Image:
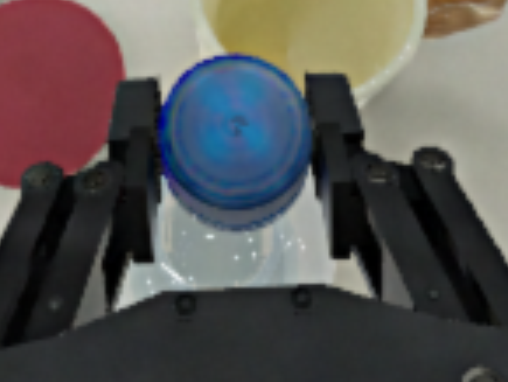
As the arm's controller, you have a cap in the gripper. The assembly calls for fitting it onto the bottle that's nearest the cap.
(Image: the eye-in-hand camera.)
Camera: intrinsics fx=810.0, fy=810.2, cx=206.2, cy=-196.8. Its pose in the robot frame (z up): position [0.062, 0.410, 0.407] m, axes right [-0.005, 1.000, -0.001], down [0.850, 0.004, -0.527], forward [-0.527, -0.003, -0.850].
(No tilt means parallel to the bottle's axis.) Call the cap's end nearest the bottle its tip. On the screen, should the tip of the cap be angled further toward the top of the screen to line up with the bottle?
Yes

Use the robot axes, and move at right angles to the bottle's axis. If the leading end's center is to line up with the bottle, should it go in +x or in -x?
+x

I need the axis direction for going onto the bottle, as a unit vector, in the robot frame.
[0.00, 0.00, -1.00]

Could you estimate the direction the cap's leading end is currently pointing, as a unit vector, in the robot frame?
[0.17, 0.02, -0.98]

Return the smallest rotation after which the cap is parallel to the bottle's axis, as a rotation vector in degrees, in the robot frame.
[-1, 10, 0]

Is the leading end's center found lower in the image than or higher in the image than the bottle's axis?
Higher

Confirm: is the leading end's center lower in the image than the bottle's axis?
No

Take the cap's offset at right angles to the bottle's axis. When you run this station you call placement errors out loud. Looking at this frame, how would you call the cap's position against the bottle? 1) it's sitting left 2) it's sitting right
2

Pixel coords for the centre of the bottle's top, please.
[217, 224]

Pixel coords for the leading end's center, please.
[235, 153]

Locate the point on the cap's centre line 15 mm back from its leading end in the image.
[235, 127]

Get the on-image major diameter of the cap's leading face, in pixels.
153 px

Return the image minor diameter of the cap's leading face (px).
146 px

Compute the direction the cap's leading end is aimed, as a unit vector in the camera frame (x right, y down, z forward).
[0.02, 0.67, 0.75]

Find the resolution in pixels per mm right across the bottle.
4.4

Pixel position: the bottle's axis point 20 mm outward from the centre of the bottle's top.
[218, 215]

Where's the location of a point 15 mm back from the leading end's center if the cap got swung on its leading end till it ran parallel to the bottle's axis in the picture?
[237, 141]

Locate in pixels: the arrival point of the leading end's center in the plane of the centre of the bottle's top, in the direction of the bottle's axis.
[232, 166]
